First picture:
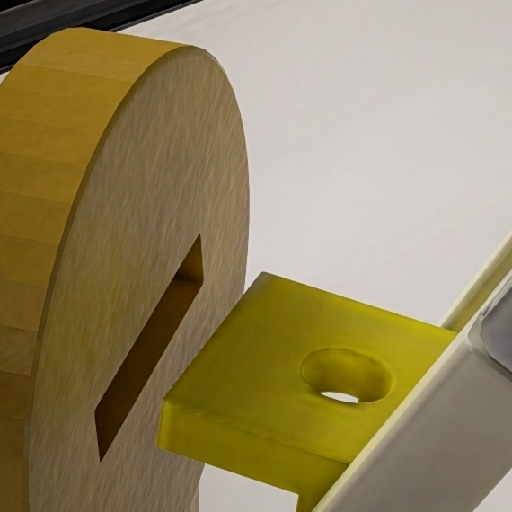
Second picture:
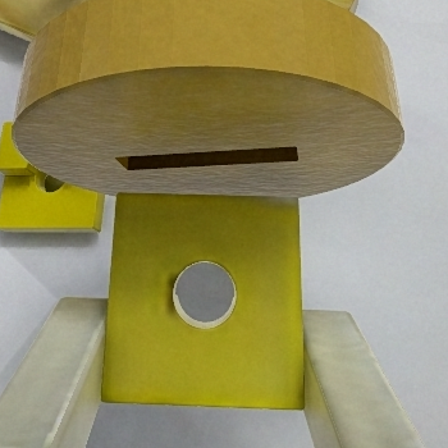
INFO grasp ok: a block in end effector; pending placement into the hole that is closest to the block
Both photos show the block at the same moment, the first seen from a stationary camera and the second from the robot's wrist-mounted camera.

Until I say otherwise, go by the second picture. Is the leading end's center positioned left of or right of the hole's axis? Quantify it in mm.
0.2 mm right
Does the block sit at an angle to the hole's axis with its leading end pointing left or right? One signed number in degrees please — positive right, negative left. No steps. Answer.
1
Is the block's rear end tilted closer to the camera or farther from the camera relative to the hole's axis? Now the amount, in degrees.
7° farther
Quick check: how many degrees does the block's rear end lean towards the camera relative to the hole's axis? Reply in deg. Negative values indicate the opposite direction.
-7
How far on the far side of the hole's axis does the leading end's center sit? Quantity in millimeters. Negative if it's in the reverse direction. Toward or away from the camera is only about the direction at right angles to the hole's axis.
0.1
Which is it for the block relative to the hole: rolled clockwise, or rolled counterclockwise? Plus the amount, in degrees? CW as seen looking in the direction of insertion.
11° clockwise
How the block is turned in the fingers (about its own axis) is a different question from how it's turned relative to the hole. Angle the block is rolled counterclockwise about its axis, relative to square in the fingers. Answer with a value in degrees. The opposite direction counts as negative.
1
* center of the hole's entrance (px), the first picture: (152, 342)
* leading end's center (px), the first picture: (210, 354)
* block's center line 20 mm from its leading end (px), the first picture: (314, 388)
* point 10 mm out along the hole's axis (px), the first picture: (204, 353)
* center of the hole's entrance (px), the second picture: (206, 159)
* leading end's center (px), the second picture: (207, 197)
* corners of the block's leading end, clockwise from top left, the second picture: (115, 192), (299, 196), (293, 201), (121, 197)
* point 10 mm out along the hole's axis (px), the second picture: (206, 193)
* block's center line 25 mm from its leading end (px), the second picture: (204, 291)
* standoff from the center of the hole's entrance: 11.1 mm
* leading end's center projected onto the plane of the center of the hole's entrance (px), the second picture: (207, 159)
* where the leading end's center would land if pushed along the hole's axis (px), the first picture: (152, 342)
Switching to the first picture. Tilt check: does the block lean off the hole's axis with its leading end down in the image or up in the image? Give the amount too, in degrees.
7° up
